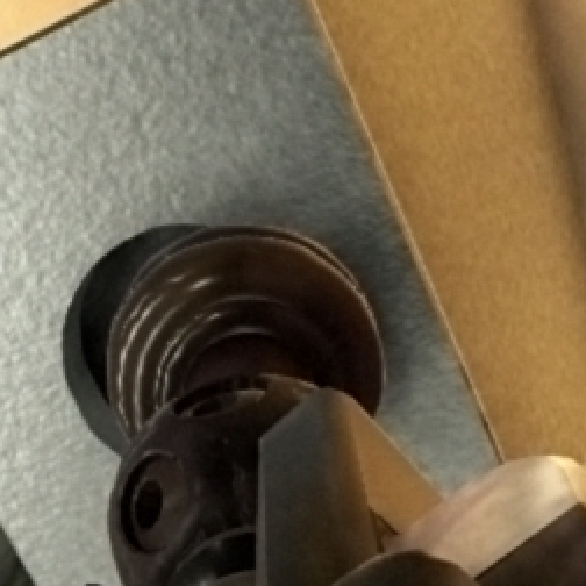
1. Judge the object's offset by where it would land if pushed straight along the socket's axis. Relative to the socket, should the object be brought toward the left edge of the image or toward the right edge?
It should be brought toward the left edge.
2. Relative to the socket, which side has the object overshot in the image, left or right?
Right
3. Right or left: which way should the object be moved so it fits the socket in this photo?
left
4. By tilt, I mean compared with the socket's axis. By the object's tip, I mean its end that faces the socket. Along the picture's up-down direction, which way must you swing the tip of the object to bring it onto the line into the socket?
Downward
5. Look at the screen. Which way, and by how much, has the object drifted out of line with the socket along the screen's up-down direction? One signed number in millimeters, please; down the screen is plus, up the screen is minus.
-2.2 mm
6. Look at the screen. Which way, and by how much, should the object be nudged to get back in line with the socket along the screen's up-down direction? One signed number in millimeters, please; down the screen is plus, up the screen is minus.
+2.2 mm
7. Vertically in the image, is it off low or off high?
High
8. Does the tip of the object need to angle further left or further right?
Further right
